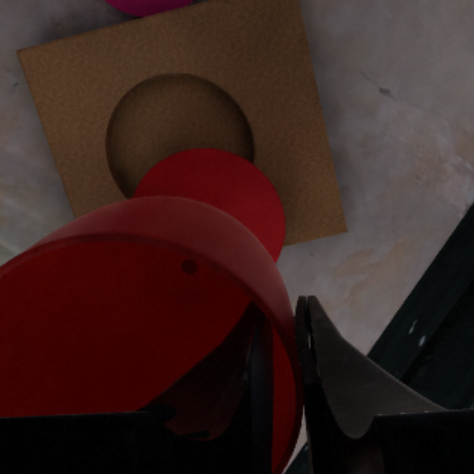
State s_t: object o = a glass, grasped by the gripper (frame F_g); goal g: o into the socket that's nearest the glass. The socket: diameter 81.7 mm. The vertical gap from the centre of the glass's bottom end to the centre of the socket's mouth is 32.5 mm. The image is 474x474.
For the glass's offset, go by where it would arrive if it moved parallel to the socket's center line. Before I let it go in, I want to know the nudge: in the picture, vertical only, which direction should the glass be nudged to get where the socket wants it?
Up
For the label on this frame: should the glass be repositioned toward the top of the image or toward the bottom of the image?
Top
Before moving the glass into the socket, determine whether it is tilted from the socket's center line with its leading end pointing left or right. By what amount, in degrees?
Left, 1°
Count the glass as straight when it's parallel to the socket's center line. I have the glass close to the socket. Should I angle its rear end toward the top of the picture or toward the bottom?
Top
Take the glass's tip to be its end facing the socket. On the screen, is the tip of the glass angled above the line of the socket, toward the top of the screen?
Yes
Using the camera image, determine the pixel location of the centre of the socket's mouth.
(180, 151)
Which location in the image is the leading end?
(207, 226)
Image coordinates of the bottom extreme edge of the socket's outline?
(184, 224)
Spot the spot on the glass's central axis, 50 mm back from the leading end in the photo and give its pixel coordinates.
(194, 255)
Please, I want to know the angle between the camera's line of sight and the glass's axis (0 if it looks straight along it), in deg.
16°
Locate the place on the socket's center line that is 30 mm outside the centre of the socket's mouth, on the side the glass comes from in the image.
(169, 156)
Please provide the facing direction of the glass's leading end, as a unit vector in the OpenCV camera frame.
[-0.03, -0.32, 0.95]
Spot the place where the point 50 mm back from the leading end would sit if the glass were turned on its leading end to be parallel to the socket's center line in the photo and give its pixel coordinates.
(192, 250)
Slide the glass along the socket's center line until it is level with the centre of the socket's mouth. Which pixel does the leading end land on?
(215, 214)
